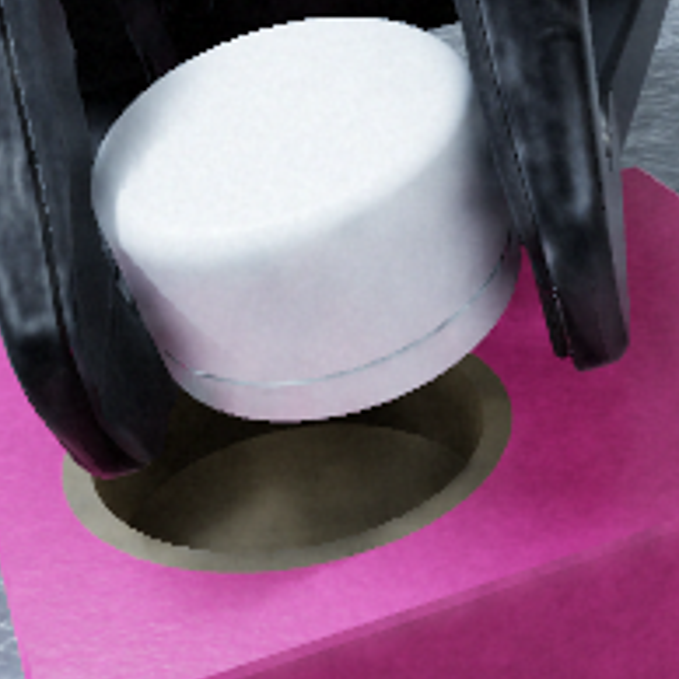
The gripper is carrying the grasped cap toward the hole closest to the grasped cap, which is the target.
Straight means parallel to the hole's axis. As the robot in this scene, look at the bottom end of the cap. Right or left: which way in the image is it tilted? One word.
right
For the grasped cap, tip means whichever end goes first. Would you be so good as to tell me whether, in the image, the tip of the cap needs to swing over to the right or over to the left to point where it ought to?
It needs to swing 10° over to the left.
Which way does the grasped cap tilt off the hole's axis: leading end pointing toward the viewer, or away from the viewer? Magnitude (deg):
Away, 11 deg
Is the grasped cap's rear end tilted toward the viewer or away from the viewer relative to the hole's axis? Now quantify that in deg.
Toward, 11 deg
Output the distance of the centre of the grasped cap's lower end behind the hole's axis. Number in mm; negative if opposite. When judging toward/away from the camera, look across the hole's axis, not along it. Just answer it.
3.6
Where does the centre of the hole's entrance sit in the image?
(289, 430)
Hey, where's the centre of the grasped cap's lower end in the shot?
(338, 286)
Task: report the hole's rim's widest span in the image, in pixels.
396 px
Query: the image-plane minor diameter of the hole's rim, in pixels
212 px
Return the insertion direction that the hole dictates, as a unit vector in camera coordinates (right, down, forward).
[0.07, 0.85, 0.52]
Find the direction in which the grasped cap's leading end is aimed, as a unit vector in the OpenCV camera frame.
[0.20, 0.70, 0.68]
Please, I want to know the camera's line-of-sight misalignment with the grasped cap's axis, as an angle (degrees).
52 deg
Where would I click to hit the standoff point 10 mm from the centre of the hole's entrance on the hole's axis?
(270, 323)
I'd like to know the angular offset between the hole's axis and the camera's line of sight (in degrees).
58 deg
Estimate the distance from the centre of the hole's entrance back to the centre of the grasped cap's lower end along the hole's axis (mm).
10.4 mm
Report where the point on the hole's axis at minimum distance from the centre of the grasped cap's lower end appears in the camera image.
(270, 318)
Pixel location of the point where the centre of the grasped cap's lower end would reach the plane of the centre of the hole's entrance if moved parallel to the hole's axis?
(354, 396)
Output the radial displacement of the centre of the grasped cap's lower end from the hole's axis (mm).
6.7 mm
